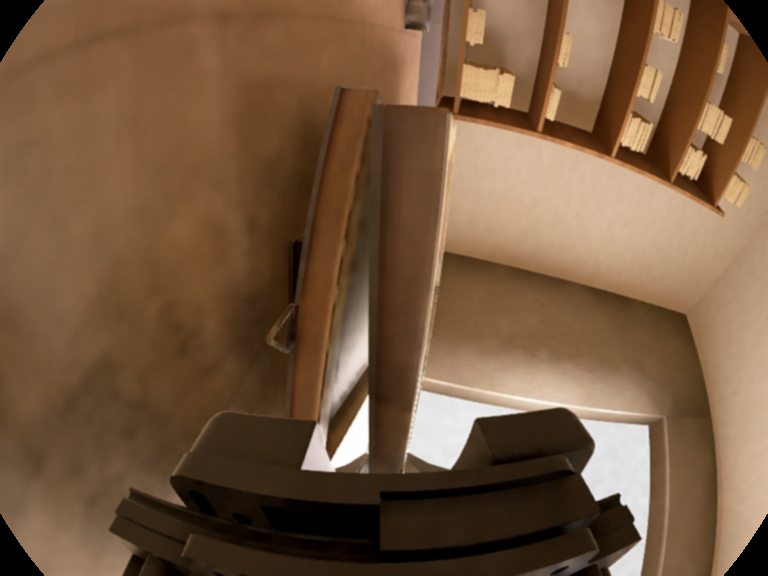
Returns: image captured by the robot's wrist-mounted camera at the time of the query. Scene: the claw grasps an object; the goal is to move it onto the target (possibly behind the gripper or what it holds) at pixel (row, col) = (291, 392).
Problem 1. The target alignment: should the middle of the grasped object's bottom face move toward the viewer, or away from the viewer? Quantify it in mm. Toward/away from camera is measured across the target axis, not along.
Can't tell exactly from this view: probably between 2.0 mm toward and 16.0 mm away. A closer look or another angle would help.
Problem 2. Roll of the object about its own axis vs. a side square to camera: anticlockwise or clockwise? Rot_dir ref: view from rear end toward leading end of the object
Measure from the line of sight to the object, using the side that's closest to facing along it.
Anticlockwise
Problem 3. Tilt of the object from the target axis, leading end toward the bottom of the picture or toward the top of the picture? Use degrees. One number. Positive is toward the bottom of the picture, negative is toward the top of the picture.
+4.1
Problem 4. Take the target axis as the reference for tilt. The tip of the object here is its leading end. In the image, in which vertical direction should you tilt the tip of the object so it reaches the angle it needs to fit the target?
Up
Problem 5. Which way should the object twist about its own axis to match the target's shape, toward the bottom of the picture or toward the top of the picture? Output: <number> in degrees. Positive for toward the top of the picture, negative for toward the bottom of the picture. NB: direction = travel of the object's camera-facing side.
+21.3
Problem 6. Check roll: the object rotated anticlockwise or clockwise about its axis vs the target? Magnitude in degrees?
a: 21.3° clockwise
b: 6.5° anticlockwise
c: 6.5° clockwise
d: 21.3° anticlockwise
d
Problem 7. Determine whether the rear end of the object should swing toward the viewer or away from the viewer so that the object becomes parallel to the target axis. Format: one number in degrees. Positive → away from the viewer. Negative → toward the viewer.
+0.4
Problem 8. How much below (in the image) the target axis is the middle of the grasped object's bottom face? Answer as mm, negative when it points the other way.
-14.9
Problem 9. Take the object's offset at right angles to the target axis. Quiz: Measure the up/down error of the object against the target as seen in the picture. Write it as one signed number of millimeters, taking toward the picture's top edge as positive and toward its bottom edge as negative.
+14.9 mm
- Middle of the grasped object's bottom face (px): (417, 272)
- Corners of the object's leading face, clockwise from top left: (372, 104), (440, 124), (424, 298), (369, 508)
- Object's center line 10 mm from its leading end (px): (433, 274)
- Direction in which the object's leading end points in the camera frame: [-0.97, -0.14, 0.18]
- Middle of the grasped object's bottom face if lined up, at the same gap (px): (413, 295)
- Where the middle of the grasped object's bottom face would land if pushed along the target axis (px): (394, 267)
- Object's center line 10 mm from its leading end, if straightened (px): (433, 275)
